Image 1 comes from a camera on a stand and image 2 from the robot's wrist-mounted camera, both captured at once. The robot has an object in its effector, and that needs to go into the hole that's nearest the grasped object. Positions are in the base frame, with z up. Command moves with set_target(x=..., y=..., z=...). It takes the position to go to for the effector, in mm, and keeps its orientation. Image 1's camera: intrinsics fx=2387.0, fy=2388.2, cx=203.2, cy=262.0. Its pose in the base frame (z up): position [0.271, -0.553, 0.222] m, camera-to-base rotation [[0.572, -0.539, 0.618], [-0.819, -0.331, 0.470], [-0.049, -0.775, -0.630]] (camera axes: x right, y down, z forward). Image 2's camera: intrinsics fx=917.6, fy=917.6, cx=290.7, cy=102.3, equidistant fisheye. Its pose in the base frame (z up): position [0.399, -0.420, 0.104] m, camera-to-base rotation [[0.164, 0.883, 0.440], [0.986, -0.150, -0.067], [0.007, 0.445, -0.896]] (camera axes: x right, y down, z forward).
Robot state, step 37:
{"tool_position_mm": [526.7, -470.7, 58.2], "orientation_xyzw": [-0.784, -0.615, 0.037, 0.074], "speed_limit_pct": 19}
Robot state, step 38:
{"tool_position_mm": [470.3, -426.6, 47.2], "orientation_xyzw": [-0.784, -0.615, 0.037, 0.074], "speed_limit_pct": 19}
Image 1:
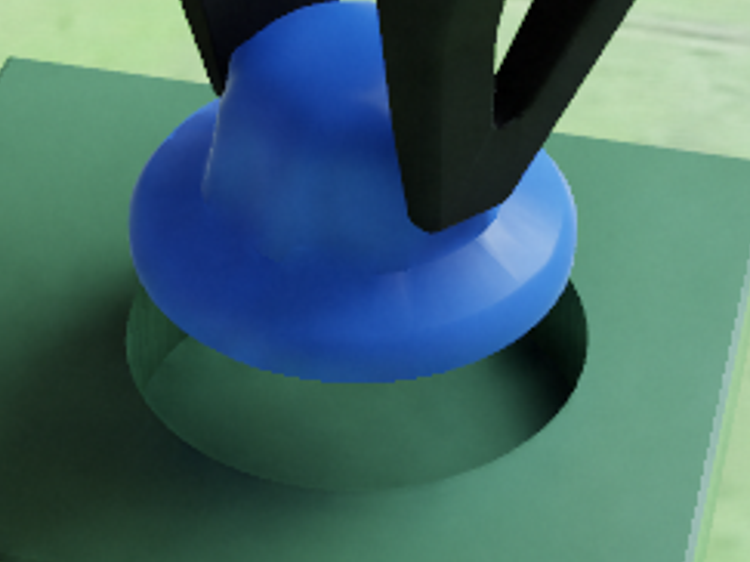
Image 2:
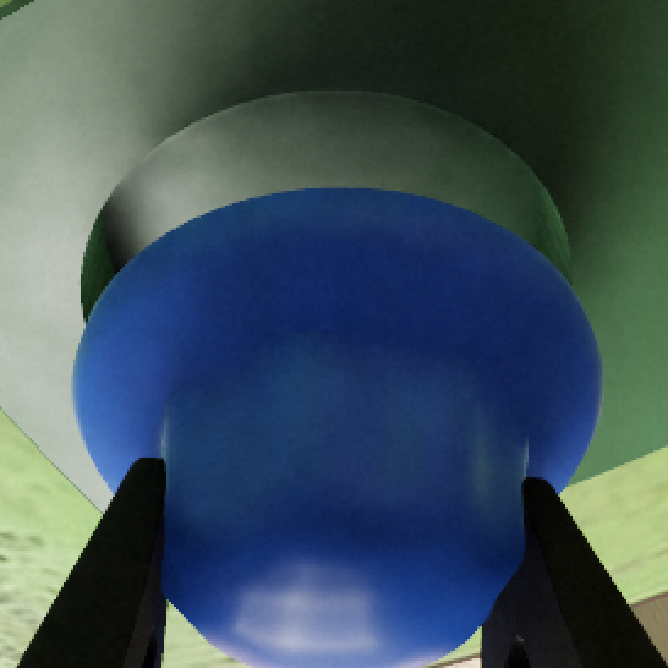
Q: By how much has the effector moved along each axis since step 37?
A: [-56.4, 44.1, -11.0]
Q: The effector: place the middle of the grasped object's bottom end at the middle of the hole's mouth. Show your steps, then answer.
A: Now at [470.3, -426.6, 47.2]
Move by [0.1, -0.4, -16.3]
x: 470.3 + 0.1 = 470.4
y: -426.6 - 0.4 = -427.0
z: 47.2 - 16.3 = 30.9
Answer: set_target(x=470.4, y=-427.0, z=30.9)
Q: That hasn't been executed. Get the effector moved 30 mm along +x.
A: set_target(x=500.3, y=-426.6, z=47.2)
